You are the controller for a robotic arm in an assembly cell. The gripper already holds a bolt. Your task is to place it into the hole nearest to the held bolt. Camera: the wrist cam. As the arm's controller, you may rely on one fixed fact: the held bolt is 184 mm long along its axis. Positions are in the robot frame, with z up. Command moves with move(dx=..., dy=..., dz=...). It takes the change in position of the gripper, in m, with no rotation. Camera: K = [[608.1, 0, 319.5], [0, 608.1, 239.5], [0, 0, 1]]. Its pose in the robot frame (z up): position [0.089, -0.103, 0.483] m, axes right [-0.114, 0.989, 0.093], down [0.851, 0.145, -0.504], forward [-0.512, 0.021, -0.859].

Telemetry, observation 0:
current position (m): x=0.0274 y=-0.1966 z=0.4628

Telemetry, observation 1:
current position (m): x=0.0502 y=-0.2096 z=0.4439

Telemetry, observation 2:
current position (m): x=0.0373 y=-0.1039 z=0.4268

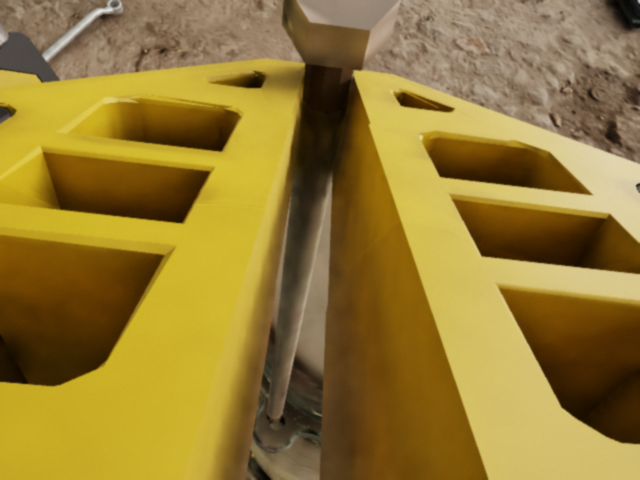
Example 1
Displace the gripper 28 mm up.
move(dx=0.0000, dy=0.0000, dz=0.0280)
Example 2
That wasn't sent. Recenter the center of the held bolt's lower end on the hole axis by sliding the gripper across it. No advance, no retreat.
move(dx=-0.0019, dy=0.0014, dz=0.0000)
